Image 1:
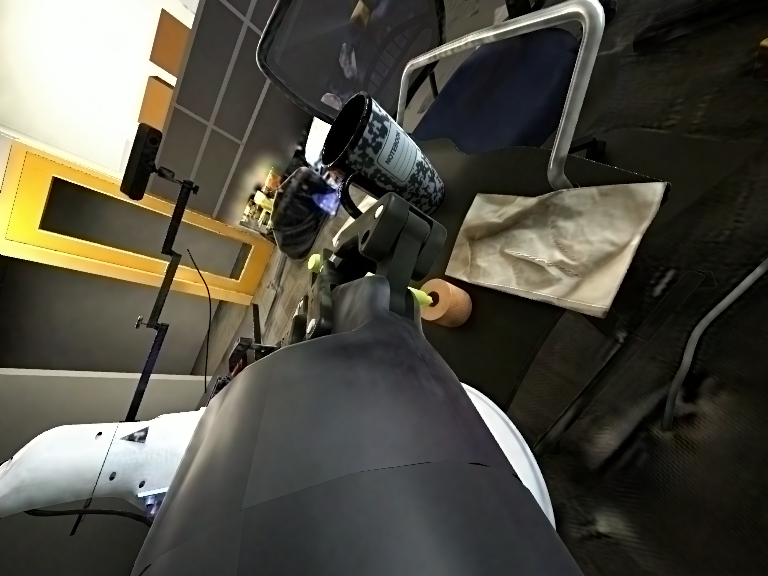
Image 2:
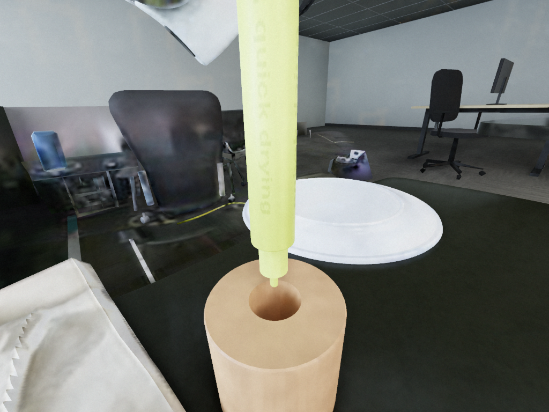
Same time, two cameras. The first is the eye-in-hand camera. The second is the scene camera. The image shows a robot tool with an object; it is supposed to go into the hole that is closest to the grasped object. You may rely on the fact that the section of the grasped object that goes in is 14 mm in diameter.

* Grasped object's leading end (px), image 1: (432,302)
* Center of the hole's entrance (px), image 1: (432,299)
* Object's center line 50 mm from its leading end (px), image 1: (400,291)
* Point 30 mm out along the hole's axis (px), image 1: (414,292)
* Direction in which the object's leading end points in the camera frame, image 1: [0.73, 0.24, 0.65]
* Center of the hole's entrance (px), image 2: (274,298)
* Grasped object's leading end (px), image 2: (274,286)
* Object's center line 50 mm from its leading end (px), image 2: (270,136)
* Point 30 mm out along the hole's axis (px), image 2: (272,218)
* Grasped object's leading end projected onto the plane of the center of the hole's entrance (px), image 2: (274,289)
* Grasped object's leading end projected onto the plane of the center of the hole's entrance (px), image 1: (433,302)
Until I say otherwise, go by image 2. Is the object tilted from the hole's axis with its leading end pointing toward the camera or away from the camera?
Toward
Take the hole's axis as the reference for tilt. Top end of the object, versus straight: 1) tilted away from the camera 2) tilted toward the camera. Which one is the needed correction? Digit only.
2
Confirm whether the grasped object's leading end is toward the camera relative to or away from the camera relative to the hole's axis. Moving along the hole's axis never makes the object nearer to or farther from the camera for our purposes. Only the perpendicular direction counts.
Away
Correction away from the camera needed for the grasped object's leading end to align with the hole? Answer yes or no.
No
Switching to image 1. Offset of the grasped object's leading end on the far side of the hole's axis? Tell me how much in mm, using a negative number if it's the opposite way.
-2.7
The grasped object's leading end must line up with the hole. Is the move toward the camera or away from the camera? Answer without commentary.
Away
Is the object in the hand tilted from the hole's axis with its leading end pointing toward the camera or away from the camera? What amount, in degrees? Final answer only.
Away, 1 deg
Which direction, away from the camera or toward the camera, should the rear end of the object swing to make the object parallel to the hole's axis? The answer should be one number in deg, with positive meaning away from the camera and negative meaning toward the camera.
1
